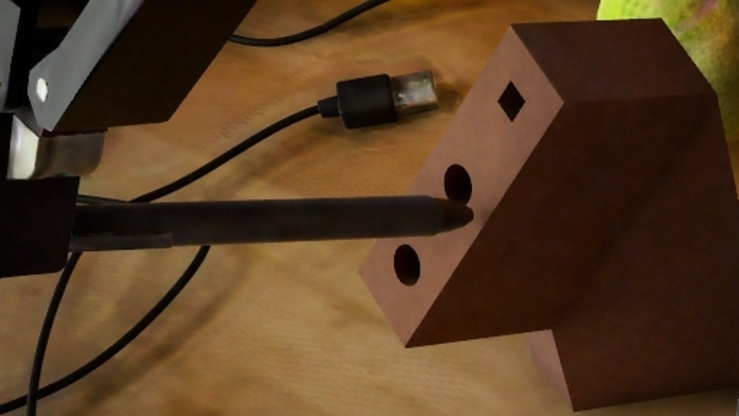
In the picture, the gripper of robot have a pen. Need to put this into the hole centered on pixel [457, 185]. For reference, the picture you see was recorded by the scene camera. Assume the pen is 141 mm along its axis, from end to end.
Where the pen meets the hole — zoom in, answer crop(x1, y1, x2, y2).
crop(290, 60, 550, 320)
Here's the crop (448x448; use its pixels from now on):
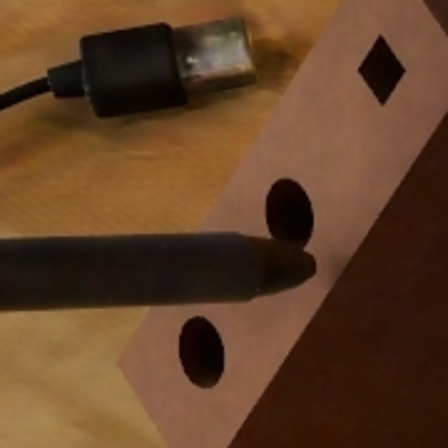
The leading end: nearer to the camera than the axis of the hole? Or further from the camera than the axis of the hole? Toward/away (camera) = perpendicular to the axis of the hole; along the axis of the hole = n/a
Nearer
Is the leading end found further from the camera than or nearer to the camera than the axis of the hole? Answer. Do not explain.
Nearer
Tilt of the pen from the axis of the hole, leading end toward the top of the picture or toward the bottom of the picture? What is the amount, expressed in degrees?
Down, 2.8°
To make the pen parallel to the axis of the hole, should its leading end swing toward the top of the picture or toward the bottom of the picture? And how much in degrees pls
Up, 2.8°
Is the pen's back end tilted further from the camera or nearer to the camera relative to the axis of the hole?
Further
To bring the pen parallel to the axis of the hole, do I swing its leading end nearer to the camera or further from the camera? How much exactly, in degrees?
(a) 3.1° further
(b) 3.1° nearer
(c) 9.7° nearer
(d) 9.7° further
a
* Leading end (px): (312, 265)
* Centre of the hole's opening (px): (289, 215)
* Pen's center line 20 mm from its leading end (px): (194, 269)
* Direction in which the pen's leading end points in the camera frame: [0.82, -0.02, 0.57]
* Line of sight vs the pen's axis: 53.0°
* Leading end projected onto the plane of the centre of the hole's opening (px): (327, 263)
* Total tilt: 4.2°
